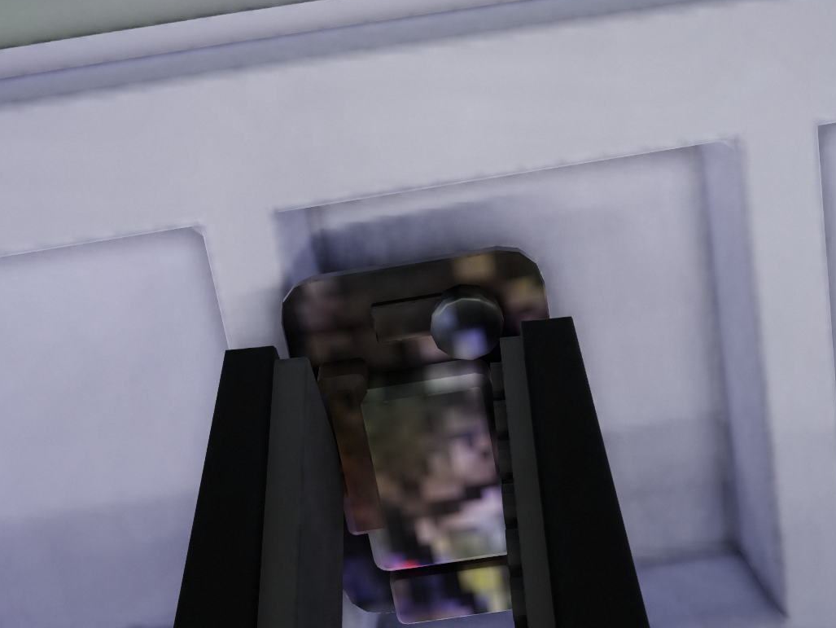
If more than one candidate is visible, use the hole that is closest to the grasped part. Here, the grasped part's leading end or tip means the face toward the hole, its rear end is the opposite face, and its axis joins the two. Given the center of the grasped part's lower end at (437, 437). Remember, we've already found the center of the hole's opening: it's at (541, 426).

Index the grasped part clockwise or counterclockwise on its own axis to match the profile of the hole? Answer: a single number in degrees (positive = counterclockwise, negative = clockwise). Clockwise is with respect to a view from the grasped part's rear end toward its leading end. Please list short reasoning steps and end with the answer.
Across its leading end, its midline runs from (314, 455) to (563, 418)
Matched to the hole, that would run from (313, 455) to (563, 418)
So it's rolled about 0°
So: 0

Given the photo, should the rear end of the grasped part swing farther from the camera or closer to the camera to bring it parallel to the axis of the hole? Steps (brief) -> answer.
If it were straight, the grasped part would be seen about 26° from end-on
It's seen about 29° from end-on
Its rear end leans 29 - 26 = 3° farther from the camera, so its leading end points closer to the camera
So: Closer

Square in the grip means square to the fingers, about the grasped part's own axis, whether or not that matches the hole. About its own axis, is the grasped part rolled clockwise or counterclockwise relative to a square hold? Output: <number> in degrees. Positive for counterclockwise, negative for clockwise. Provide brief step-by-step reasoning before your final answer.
Across its leading end, its midline runs from (314, 455) to (563, 418)
Square in the fingers, that would run from (312, 449) to (564, 424)
So it's rolled about 3° counterclockwise
So: +3
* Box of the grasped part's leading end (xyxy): [274, 239, 586, 611]
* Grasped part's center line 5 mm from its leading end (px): (438, 462)
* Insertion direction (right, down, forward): [0.02, -0.28, 0.96]
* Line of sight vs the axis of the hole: 26°
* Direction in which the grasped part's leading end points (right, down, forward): [0.01, -0.33, 0.94]
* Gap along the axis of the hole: 2.4 mm
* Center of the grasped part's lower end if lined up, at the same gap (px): (543, 436)
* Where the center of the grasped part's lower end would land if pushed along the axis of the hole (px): (437, 426)
